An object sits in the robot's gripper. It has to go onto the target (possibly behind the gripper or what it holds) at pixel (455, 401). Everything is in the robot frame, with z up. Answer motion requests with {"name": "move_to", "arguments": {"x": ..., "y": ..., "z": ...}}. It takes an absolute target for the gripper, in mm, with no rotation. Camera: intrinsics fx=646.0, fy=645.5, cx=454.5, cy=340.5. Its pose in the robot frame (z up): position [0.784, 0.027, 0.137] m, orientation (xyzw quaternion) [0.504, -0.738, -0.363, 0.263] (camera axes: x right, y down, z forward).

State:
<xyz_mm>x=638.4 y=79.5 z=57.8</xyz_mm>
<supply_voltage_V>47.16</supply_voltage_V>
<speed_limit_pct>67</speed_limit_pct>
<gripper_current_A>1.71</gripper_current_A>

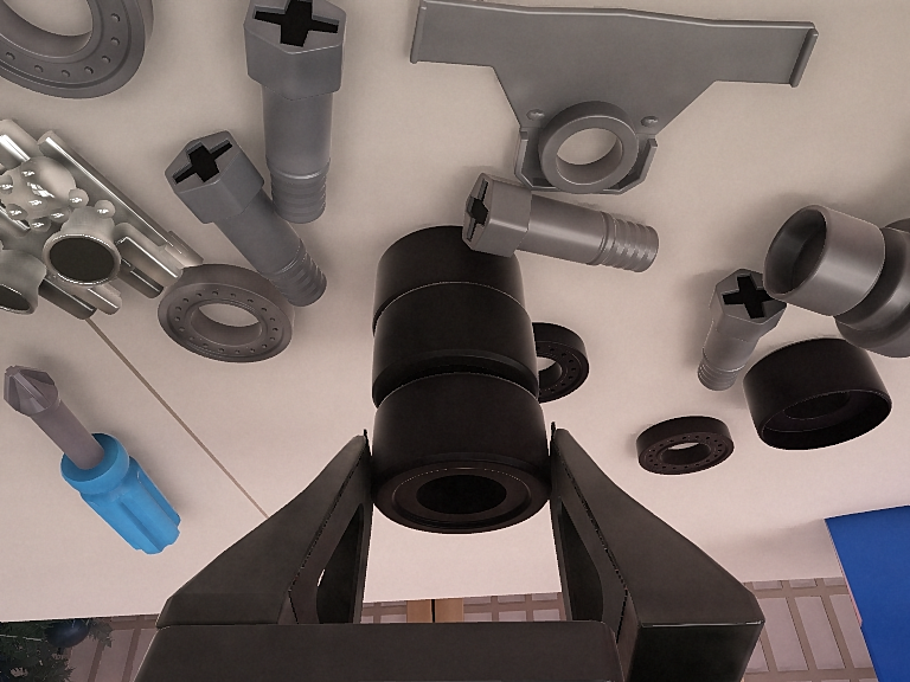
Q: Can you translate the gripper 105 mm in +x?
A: {"name": "move_to", "arguments": {"x": 743.4, "y": 79.5, "z": 57.8}}
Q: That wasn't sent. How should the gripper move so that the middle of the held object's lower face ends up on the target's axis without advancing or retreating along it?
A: {"name": "move_to", "arguments": {"x": 642.1, "y": 79.0, "z": 57.8}}
